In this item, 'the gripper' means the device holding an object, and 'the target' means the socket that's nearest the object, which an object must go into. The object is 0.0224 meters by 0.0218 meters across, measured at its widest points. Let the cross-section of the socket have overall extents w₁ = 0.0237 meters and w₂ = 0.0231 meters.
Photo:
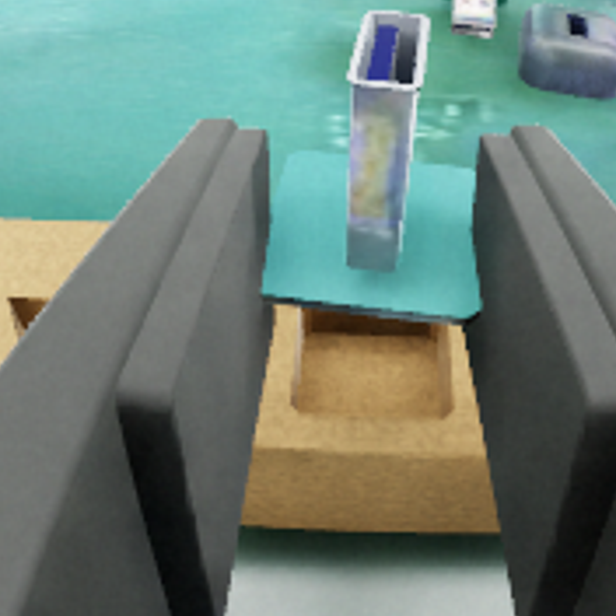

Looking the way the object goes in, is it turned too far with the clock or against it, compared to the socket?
With it
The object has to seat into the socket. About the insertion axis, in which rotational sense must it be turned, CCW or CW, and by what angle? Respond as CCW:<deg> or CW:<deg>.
CCW:6
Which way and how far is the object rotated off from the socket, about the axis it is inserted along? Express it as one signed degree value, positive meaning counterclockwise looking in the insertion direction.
-6°
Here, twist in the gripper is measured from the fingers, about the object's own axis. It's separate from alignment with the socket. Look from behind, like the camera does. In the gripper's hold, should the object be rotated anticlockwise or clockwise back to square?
It should be rotated anticlockwise by 6 degrees.
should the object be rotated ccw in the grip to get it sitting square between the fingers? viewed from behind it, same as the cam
yes
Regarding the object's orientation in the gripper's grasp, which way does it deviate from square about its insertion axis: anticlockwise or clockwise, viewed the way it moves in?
Clockwise
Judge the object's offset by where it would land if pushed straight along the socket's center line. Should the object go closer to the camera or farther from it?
Farther
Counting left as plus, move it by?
-1.0 mm
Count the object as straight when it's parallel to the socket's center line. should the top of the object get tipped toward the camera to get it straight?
yes
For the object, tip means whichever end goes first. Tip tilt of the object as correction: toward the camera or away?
As correction, the tip should be tilted 4° away from the camera.
